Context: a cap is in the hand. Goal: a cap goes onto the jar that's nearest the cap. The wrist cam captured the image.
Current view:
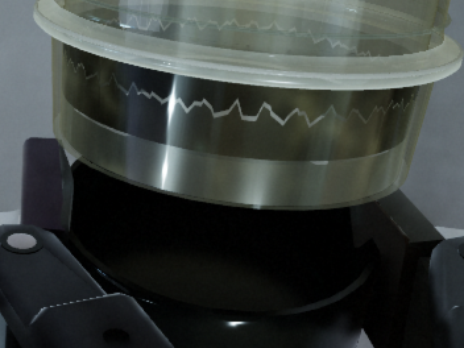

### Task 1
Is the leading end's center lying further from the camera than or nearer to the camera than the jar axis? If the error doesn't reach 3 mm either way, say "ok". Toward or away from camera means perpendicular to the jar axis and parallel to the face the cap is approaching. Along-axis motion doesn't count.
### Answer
further
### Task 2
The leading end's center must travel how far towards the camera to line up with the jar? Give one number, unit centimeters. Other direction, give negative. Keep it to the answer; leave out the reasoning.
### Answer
2.14
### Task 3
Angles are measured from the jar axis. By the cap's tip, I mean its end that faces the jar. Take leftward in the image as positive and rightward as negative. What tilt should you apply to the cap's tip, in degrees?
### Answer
2°
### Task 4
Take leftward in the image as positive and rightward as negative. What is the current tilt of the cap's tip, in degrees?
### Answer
-2°
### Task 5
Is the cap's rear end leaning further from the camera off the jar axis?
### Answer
yes
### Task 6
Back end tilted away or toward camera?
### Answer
away
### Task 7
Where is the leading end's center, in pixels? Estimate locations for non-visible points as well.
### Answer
(214, 208)
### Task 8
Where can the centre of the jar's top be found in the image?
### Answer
(224, 138)
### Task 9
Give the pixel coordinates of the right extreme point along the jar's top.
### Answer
(408, 163)
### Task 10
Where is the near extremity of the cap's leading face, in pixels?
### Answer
(200, 313)
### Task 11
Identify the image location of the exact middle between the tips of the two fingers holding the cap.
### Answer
(190, 188)
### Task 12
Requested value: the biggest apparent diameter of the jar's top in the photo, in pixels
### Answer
359
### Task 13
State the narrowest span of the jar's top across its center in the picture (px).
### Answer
113
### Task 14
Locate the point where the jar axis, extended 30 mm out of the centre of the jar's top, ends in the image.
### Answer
(200, 327)
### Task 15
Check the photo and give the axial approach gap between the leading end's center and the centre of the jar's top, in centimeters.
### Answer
1.96
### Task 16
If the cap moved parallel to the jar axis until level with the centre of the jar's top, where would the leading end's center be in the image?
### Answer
(229, 97)
